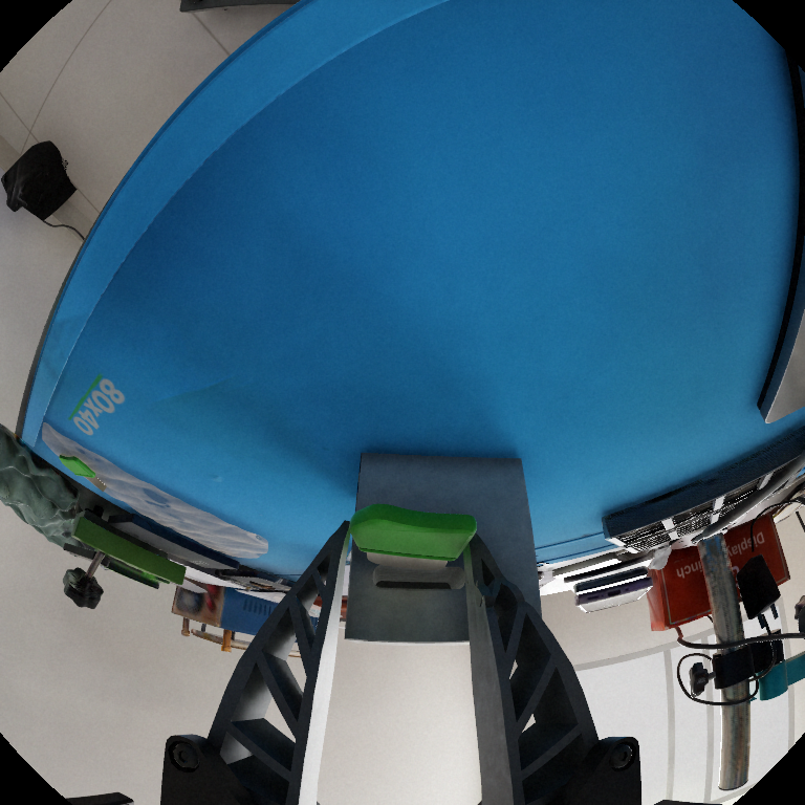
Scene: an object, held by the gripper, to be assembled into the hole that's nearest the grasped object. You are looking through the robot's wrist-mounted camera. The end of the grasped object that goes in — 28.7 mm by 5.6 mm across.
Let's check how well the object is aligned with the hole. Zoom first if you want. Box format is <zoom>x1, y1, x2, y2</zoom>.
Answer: <zoom>290, 440, 500, 650</zoom>
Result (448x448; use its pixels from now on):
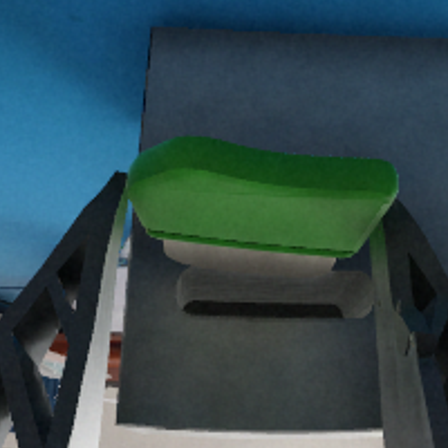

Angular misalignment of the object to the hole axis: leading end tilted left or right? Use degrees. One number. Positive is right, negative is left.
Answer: 2

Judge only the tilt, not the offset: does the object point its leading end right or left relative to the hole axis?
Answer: Right

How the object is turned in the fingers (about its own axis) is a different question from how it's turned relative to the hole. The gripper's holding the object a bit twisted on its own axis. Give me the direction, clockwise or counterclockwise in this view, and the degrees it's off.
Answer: Clockwise, 5°

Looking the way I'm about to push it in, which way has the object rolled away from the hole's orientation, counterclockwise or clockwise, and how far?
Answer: Clockwise, 5°.

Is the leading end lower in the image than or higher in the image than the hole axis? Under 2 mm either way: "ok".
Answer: Higher

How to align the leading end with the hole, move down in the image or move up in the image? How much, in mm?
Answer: 3.4 mm down

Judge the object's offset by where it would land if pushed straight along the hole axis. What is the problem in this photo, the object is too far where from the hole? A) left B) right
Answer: A

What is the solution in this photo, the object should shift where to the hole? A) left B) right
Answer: B
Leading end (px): [246, 272]
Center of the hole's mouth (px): [276, 293]
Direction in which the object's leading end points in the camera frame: [-0.02, 0.64, 0.77]
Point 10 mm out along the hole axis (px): [282, 280]

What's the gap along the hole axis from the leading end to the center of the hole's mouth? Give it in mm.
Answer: Unclear from nearly end-on: about 0 to 11 mm. A look from the side would help.
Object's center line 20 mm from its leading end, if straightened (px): [255, 238]
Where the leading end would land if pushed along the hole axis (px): [246, 272]
